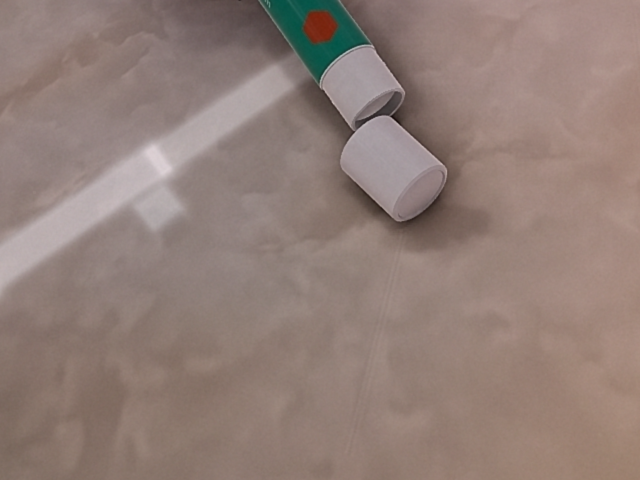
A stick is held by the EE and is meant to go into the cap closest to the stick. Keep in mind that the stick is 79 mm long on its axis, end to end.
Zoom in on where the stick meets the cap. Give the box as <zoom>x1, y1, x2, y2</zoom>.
<zoom>260, 0, 570, 310</zoom>
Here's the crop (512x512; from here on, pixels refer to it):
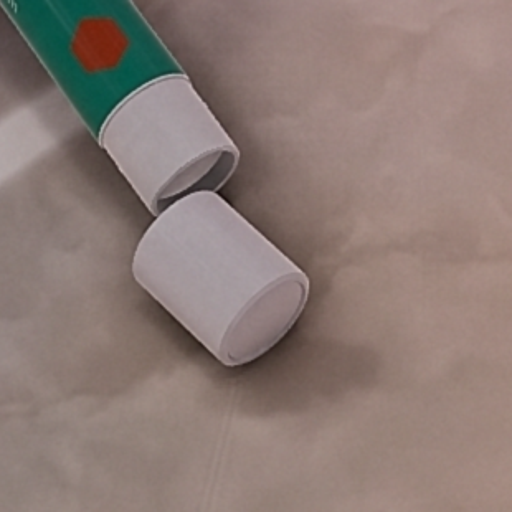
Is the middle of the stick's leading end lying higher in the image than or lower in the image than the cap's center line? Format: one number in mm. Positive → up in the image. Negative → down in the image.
8.8
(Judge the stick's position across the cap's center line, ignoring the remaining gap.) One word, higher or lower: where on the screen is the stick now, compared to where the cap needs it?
higher
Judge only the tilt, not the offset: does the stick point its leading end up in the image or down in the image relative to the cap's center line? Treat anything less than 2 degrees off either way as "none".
Down
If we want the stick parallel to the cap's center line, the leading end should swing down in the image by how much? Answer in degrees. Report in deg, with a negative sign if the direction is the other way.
-11
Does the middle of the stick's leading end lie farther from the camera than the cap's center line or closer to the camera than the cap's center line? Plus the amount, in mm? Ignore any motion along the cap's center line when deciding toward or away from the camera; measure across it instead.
Farther, 2.1 mm
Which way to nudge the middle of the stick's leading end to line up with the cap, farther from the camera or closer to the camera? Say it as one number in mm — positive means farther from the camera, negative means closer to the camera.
-2.1
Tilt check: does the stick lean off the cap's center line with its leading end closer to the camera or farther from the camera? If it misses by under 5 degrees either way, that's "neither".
Farther
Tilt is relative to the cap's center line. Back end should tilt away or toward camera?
away
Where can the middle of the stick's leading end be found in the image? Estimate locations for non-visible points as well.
(196, 184)
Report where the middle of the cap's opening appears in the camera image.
(178, 239)
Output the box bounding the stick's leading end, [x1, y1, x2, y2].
[151, 147, 240, 218]
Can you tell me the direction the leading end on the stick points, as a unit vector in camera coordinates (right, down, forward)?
[0.53, 0.80, -0.28]
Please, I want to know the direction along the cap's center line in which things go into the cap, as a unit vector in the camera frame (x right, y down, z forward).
[0.61, 0.66, -0.44]
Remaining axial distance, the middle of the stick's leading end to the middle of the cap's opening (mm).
5.7 mm
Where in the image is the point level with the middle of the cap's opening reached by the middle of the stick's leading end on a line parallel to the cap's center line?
(218, 203)
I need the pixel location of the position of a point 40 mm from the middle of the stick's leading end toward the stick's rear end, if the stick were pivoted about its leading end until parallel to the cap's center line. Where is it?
(55, 58)
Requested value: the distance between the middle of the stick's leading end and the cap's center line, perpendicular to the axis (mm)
9.0 mm
